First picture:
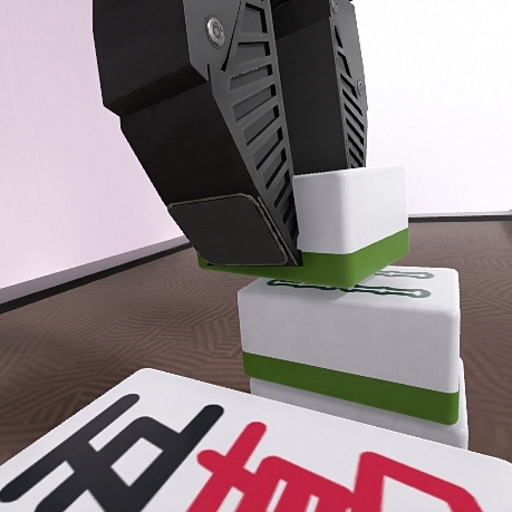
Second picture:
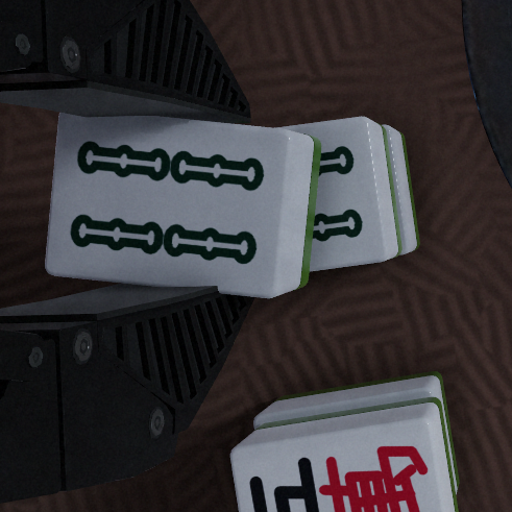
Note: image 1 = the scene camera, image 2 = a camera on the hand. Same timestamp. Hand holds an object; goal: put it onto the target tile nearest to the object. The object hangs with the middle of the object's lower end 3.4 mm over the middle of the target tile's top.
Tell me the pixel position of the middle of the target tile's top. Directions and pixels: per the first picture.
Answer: (346, 278)
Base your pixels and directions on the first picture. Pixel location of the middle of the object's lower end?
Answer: (297, 262)
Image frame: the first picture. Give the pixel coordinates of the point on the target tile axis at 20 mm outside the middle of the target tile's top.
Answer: (344, 204)
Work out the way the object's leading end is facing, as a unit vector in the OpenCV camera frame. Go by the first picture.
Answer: [0.12, 0.98, 0.16]
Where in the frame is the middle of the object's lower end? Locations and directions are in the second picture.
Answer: (212, 202)
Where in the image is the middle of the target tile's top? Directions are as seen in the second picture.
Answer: (277, 201)
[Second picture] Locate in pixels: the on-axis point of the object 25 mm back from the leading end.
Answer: (166, 202)
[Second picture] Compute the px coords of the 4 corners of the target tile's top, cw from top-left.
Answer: (164, 141), (369, 113), (389, 261), (184, 289)
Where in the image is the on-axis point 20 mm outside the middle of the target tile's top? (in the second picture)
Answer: (250, 200)
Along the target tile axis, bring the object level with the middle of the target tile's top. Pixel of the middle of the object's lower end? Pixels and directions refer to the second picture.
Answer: (217, 202)
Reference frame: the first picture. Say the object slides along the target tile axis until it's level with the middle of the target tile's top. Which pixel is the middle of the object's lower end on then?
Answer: (297, 274)
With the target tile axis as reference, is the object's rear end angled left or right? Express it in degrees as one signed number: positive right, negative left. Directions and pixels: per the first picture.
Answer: -1
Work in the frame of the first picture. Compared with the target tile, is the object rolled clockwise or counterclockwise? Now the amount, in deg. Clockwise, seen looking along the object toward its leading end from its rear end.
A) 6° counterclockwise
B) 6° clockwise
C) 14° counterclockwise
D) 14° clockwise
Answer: D
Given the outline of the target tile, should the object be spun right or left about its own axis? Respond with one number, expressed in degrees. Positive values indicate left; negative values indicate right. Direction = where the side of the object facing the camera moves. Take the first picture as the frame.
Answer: -14
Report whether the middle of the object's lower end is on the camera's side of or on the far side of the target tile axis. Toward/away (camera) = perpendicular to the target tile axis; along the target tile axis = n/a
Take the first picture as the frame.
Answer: far side
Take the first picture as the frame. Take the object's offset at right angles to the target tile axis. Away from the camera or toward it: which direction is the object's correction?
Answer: Toward the camera.
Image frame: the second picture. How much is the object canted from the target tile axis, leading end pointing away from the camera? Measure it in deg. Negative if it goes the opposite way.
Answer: -1
